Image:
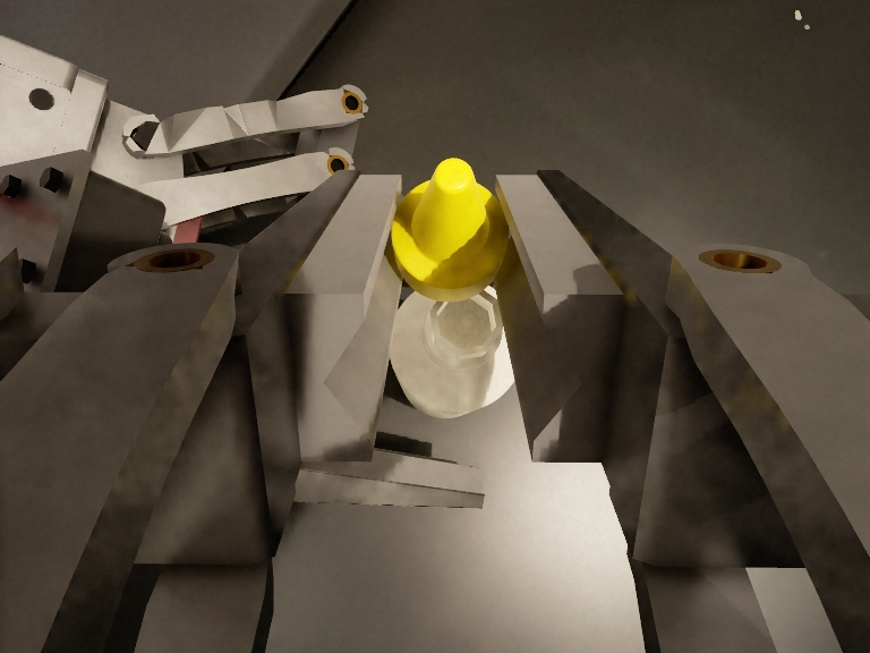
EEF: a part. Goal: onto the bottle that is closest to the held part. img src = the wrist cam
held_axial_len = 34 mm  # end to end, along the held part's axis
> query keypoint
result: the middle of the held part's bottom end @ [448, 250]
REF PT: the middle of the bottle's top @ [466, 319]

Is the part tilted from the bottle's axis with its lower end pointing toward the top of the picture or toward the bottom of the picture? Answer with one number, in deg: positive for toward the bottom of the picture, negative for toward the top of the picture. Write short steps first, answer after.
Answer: Lower end at [448, 250]
30 mm back along its center line: [453, 186]
If it were straight, that would be at [458, 192]
The difference has a component of 6.8 px toward the top of the picture
At about 6.83 px/mm, that's 6.8 / 6.83 = 1.0 mm
Its top leans asin(1.0 / 30) = 2° that way, so its lower end points toward the bottom of the picture
Final answer: 2
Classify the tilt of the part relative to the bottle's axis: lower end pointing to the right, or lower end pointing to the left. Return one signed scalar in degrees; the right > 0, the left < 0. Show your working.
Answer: Lower end at [448, 250]
30 mm back along its center line: [453, 186]
If it were straight, that would be at [458, 192]
The difference has a component of 5.0 px to the left
At about 7.14 px/mm, that's 5.0 / 7.14 = 0.7 mm
Its top leans asin(0.7 / 30) = 1° that way, so its lower end points to the right
Final answer: 1
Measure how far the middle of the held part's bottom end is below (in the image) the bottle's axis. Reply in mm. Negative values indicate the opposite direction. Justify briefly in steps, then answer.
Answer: Lower end at [448, 250], bottle at [466, 319]
Gap along the axis ≈ 14.5 mm
Pushed straight on, it lands at [445, 269]
Its miss has a component of 49.4 px toward the top of the picture
Scale that way ≈ 4.73 px/mm
Offset = 49.4 / 4.73 = 10.4 mm
Final answer: -10.4
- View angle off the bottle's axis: 10 deg
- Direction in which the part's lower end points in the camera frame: [0.00, 0.19, 0.98]
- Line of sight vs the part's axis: 18 deg
